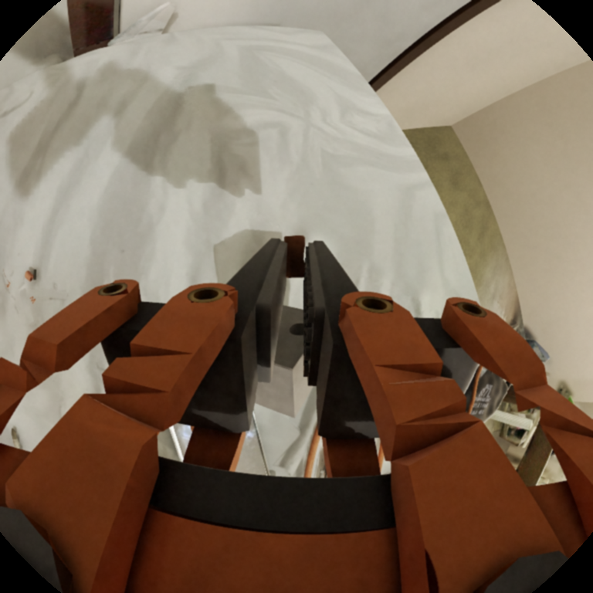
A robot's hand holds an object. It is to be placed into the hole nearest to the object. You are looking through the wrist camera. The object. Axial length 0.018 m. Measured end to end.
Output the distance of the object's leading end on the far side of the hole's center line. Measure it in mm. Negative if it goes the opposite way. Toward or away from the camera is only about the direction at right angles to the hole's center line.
-9
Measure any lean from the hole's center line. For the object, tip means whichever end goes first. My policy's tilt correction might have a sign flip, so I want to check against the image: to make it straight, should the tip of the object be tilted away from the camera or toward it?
The tip should be tilted away from the camera.
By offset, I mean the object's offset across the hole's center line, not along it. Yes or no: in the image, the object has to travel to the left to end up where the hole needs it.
No
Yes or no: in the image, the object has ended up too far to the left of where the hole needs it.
Yes
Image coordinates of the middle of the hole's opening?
(300, 329)
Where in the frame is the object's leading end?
(295, 277)
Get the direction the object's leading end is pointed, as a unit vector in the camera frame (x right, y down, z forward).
[0.03, 0.98, 0.21]
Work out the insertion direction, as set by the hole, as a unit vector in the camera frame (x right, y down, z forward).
[0.02, 0.89, 0.46]
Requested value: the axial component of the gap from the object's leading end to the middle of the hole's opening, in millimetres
32
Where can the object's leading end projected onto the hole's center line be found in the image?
(299, 269)
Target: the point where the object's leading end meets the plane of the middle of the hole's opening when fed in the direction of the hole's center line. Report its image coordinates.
(297, 340)
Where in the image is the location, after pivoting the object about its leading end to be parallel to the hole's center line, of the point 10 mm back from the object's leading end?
(295, 255)
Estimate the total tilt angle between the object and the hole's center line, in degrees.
15.4
